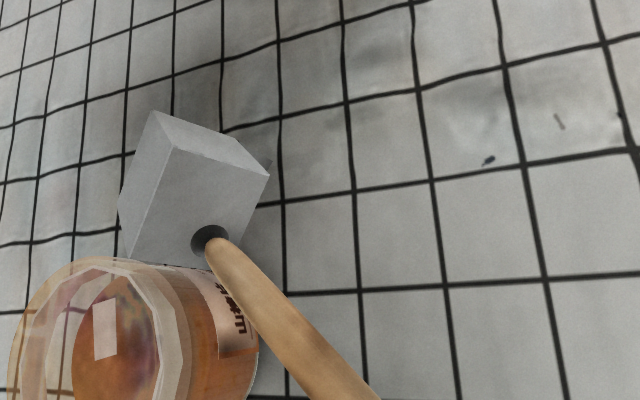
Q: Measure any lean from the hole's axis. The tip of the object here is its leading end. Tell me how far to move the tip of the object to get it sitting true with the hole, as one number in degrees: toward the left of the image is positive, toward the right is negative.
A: -10°
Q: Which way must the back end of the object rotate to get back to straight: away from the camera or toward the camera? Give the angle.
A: Toward the camera, 18°
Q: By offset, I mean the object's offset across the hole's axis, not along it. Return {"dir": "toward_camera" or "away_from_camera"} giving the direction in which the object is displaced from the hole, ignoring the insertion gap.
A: {"dir": "toward_camera"}
